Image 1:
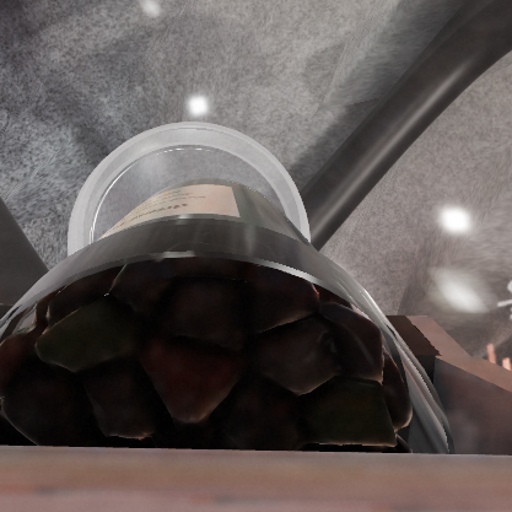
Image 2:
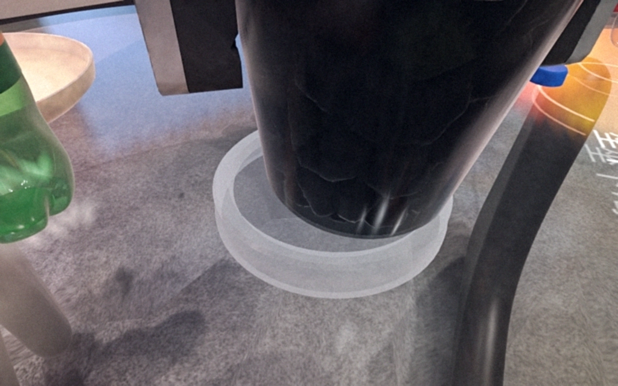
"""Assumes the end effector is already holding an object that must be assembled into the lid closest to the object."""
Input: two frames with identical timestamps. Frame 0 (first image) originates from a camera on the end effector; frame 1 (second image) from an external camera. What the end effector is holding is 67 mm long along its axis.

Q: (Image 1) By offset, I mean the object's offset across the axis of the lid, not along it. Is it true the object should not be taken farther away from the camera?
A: Yes

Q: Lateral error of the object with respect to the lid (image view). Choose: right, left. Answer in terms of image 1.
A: Right

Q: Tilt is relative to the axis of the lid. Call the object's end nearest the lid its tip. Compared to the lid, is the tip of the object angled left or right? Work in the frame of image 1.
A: Left.

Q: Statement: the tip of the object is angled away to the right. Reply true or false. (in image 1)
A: false

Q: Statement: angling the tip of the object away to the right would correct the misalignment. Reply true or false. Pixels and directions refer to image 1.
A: true

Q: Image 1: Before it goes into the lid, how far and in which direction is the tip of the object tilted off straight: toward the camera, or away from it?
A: 4° toward the camera

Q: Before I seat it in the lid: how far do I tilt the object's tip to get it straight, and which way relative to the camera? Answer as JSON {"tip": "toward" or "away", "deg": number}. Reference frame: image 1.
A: {"tip": "away", "deg": 4}

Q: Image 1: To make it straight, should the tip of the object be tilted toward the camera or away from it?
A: The tip should be tilted 4° away from the camera.
